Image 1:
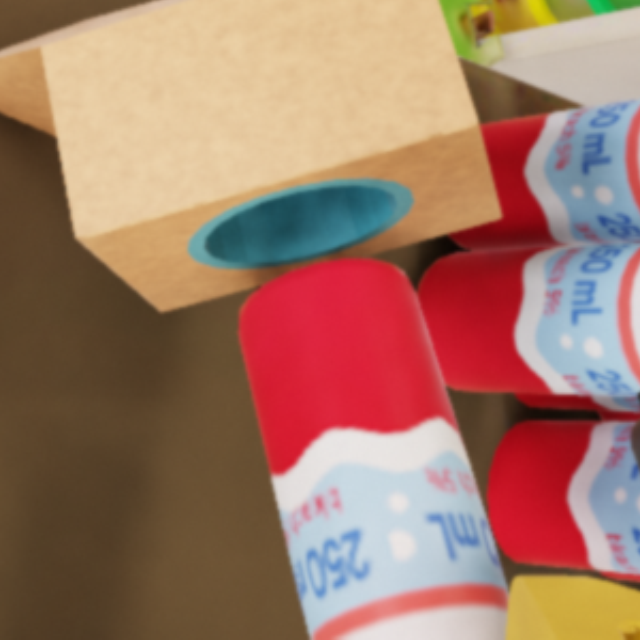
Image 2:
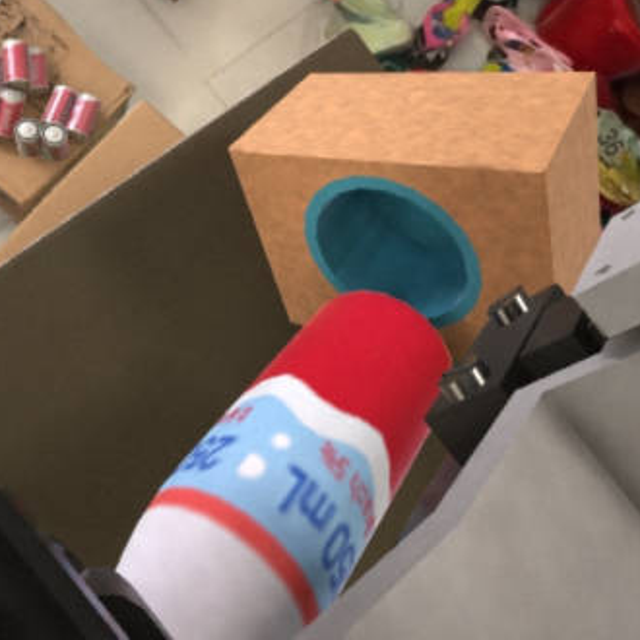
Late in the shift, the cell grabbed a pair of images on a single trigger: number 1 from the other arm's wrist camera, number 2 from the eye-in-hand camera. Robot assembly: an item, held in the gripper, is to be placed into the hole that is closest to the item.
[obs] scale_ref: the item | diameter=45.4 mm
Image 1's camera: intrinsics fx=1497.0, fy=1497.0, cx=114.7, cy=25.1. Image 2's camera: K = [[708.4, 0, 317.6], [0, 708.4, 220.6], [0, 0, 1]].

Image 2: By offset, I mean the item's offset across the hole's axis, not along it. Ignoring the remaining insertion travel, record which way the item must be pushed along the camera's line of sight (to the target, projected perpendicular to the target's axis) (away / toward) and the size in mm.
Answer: Toward, 25.2 mm
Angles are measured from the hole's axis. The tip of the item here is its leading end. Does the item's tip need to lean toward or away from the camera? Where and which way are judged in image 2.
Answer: It needs to lean toward the camera.
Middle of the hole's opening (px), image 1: [300, 226]
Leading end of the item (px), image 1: [321, 296]
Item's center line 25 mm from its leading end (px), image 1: [346, 387]
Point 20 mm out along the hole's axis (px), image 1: [320, 305]
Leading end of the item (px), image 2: [385, 349]
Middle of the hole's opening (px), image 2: [388, 257]
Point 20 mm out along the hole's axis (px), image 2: [357, 302]
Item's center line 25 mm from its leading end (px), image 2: [347, 402]
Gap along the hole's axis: 9.7 mm
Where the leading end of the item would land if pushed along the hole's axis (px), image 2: [398, 327]
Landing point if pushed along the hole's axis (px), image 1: [312, 260]
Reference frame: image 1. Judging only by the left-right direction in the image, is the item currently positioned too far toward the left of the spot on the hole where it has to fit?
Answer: No
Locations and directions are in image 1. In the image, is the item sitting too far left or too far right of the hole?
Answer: Right
